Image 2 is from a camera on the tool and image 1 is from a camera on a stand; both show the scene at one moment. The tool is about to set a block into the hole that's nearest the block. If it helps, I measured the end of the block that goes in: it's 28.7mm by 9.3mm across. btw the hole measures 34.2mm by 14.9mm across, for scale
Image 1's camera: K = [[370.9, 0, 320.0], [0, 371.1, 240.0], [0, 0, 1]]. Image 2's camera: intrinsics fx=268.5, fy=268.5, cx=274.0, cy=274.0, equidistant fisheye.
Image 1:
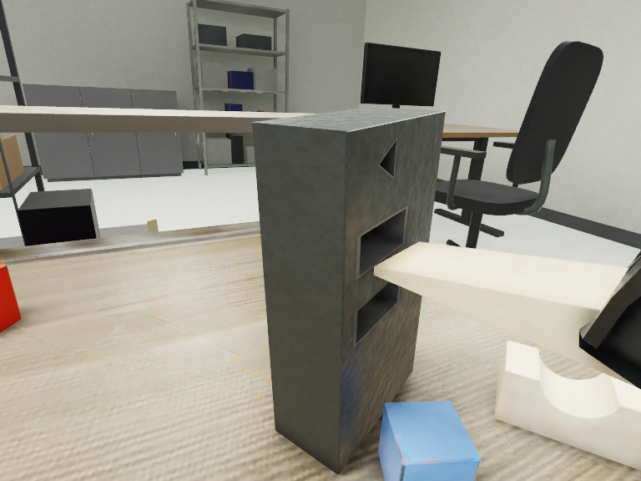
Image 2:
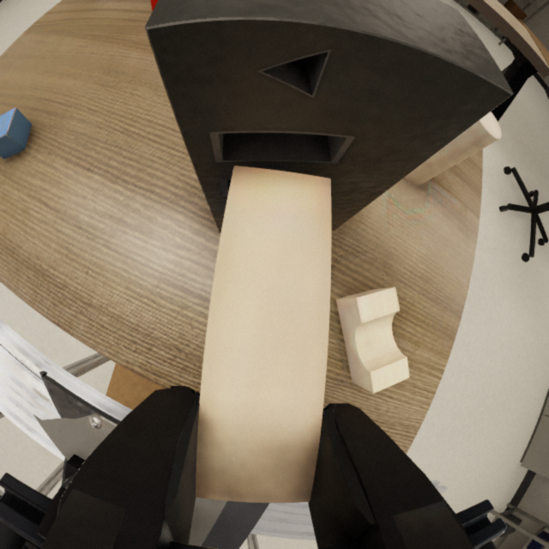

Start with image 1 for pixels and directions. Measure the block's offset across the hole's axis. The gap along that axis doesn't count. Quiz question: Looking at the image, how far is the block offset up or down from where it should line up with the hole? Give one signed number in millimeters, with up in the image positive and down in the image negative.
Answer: -4.9 mm

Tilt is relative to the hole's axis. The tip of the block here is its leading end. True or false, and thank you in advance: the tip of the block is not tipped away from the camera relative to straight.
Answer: False

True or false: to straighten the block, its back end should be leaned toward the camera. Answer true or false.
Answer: false

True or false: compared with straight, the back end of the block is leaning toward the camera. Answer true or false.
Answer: true

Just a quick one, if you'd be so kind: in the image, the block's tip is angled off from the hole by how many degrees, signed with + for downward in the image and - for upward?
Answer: +2°

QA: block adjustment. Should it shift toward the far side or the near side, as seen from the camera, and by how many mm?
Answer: Near side, 3.4 mm
